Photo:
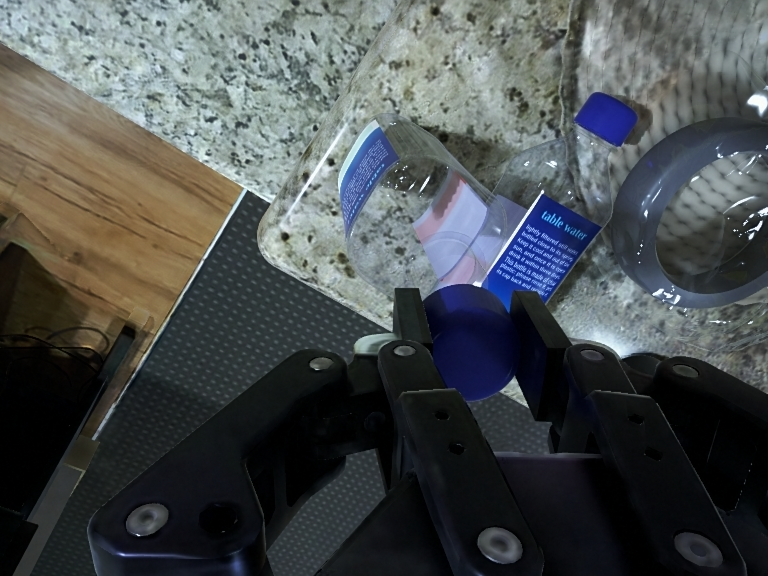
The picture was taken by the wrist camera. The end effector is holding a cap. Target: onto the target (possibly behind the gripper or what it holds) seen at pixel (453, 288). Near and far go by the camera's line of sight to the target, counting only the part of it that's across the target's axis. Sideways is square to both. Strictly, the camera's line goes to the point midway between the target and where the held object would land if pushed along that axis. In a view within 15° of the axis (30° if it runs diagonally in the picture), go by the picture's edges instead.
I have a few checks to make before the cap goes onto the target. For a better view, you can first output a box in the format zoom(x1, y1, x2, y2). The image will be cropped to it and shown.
zoom(370, 230, 570, 430)
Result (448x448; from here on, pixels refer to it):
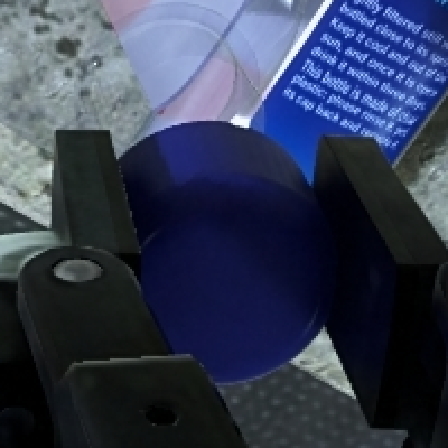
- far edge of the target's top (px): (216, 191)
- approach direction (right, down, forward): [-0.12, -0.45, 0.89]
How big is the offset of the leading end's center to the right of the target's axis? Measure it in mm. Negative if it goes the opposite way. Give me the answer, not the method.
-4.1
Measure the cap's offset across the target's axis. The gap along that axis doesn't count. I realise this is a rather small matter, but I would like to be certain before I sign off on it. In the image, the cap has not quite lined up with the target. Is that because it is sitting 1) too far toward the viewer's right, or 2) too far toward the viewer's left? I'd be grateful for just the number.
2
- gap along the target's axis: 25.0 mm
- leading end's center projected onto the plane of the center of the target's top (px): (162, 140)
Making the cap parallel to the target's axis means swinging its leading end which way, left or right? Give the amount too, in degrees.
left, 3 degrees
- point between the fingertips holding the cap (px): (206, 195)
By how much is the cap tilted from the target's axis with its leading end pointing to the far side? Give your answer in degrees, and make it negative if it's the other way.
5
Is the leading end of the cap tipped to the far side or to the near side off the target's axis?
far side
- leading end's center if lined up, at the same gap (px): (227, 210)
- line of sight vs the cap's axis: 30 degrees
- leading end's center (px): (200, 221)
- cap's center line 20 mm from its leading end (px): (226, 297)
